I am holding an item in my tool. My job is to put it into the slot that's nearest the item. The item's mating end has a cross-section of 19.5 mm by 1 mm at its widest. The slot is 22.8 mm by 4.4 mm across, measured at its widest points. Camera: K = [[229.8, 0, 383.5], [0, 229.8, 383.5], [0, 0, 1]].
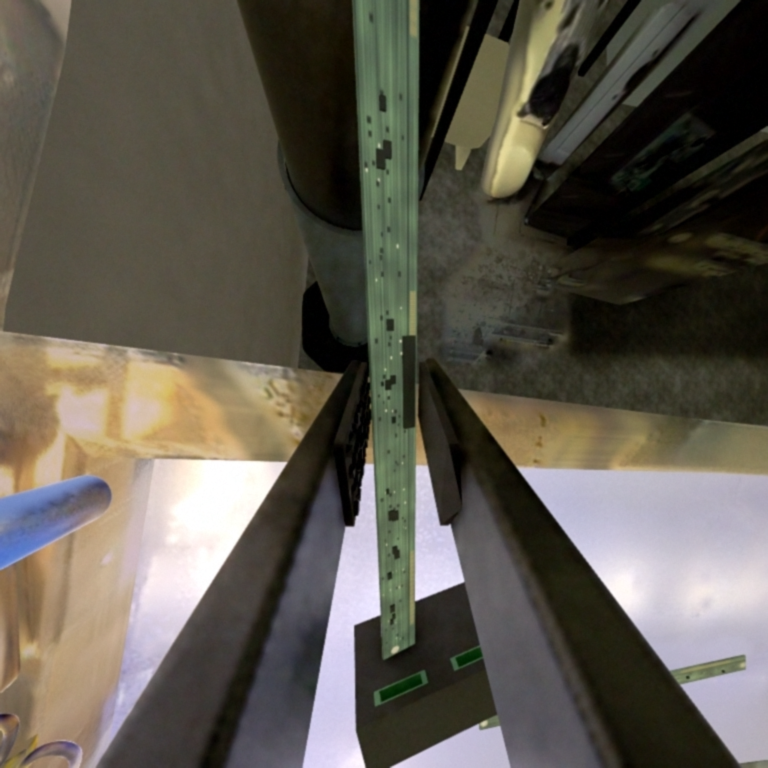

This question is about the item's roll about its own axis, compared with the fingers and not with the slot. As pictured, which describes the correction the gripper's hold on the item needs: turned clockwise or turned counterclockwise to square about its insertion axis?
It needs to be turned clockwise.
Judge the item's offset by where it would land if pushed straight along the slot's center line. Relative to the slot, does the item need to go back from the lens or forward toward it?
Forward toward the lens, 12.2 mm.
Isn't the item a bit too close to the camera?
No
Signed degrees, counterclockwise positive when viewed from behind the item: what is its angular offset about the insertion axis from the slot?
+9.4
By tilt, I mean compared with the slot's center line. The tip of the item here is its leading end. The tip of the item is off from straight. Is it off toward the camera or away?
away
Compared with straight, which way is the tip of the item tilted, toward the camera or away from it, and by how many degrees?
Away from the camera, 14.9°
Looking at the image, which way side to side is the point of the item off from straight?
Left
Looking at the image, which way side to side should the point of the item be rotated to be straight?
Right
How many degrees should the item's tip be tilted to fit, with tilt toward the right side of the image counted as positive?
8.3°
